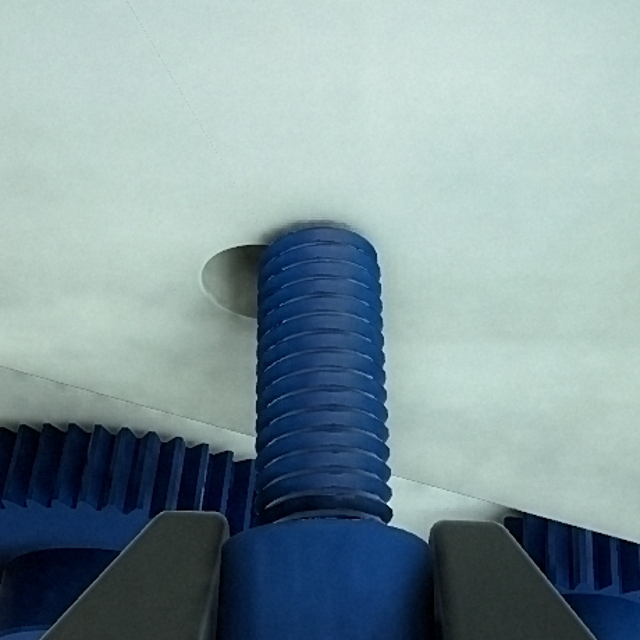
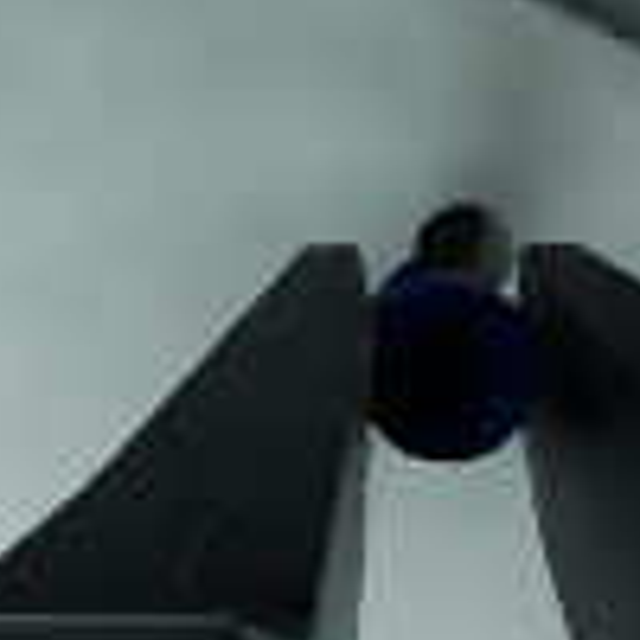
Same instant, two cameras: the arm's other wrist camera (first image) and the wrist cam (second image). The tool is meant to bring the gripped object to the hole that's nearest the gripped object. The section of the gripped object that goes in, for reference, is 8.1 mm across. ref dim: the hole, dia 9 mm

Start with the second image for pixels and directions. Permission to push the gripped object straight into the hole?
Not yet. Swing the gripped object's rear end 6° to the right, pivoting on its leading end. Shift the gripped object 3.8 mm to the right and 4.3 mm toward the top of the picture. Then guide it straight in.
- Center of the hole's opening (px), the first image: (265, 285)
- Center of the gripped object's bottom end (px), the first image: (318, 263)
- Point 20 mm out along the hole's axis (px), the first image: (231, 552)
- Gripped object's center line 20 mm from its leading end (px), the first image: (323, 550)
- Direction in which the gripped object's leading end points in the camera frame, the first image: [0.02, -0.88, 0.48]
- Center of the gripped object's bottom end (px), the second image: (423, 304)
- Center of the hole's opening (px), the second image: (465, 254)
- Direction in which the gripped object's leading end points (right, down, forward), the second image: [0.05, -0.10, 0.99]
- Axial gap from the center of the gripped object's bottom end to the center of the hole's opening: 1.0 mm
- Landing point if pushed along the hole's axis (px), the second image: (421, 302)
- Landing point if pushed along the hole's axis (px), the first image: (319, 251)
